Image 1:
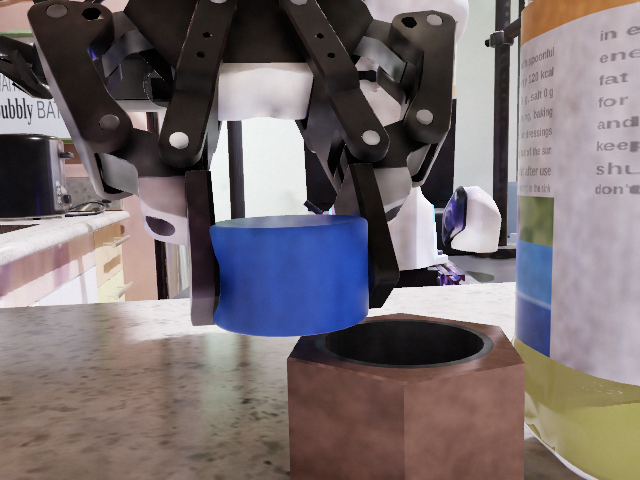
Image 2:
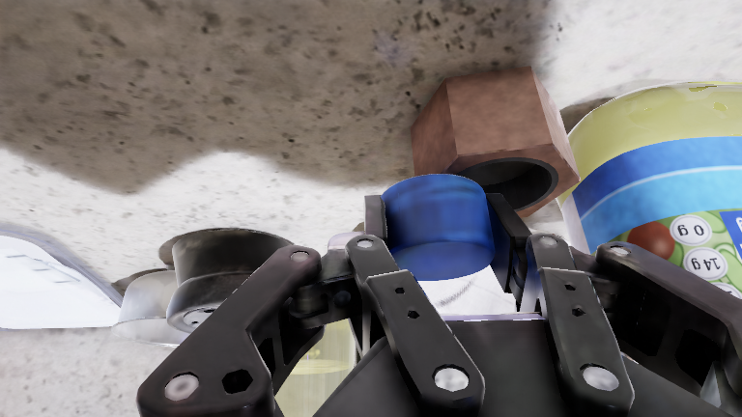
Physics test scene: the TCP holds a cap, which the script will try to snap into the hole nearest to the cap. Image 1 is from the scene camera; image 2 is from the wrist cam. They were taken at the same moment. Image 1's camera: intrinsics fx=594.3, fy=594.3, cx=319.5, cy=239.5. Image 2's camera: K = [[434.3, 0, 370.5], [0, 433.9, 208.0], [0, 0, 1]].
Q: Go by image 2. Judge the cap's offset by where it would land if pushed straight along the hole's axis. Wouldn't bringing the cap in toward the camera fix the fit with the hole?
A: No

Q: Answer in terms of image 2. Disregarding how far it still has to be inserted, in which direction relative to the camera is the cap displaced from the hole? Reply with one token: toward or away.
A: toward

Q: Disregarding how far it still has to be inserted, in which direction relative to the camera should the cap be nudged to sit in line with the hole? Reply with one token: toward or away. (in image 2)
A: away

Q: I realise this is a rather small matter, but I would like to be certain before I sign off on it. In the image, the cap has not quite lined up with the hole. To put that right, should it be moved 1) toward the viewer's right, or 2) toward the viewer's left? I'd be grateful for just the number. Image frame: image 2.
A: 1
